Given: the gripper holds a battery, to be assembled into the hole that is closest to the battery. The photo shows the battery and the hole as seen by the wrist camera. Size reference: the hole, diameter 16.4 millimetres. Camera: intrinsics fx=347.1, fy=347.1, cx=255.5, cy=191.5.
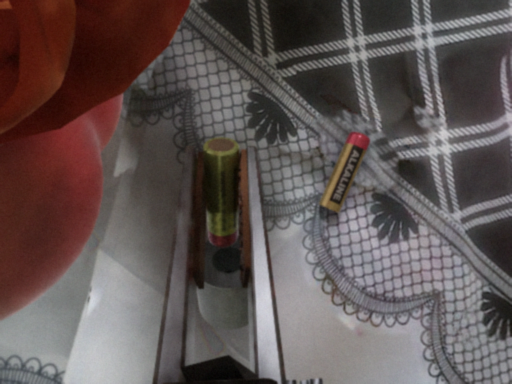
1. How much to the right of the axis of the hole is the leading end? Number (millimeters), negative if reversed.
-2.1

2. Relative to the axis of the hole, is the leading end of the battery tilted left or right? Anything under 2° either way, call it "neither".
neither

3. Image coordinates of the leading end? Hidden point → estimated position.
(223, 240)

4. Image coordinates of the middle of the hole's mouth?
(228, 259)

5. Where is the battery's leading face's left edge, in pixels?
(210, 240)

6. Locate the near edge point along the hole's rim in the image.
(229, 272)

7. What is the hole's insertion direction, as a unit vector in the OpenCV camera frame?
[-0.02, 0.79, 0.61]

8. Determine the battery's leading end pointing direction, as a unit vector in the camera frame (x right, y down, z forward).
[-0.04, 0.80, 0.59]

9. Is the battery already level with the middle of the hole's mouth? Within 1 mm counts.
No

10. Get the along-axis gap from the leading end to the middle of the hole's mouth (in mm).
14.7

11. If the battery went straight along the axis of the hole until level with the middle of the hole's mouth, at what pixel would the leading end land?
(224, 261)
